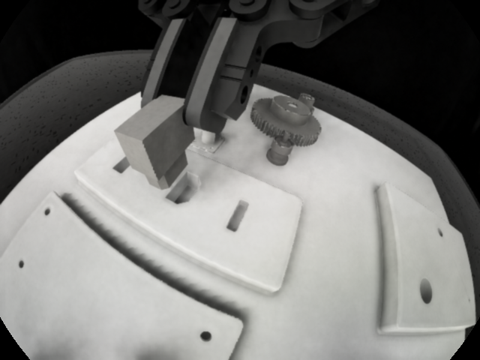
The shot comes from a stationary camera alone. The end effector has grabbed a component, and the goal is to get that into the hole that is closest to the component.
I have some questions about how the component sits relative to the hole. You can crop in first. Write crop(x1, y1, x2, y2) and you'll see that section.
crop(90, 70, 260, 240)
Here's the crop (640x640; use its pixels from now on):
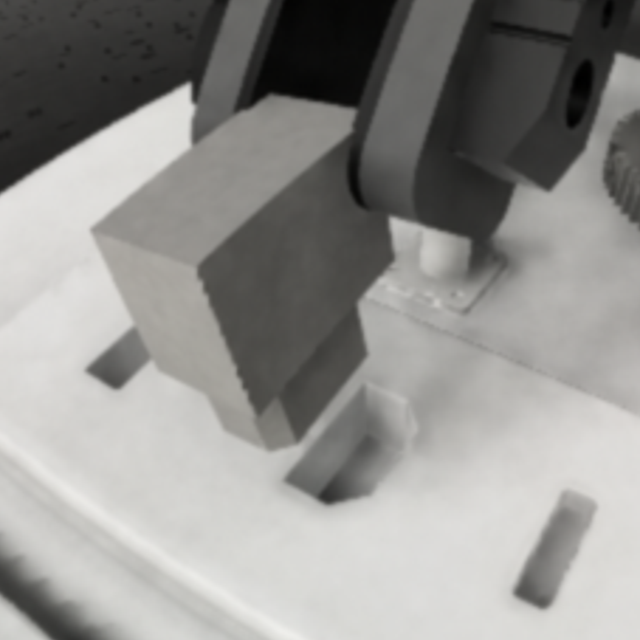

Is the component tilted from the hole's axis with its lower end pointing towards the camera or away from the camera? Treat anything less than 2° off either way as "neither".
neither

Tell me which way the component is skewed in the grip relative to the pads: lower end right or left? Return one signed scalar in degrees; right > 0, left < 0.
0

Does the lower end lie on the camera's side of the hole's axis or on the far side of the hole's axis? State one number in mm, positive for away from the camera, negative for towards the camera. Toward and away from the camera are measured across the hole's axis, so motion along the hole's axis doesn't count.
-5

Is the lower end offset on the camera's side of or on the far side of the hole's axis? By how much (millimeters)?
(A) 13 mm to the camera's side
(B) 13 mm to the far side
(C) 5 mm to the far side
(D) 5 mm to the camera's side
D

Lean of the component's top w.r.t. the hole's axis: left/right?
left

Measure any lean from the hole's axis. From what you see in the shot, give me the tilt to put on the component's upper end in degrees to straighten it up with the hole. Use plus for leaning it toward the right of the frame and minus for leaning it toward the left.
9°
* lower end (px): [302, 384]
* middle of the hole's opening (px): [359, 444]
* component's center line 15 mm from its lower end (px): [265, 270]
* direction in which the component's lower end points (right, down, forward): [-0.05, 0.61, 0.79]
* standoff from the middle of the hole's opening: 17 mm
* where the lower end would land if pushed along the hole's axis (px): [314, 481]
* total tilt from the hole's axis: 9°
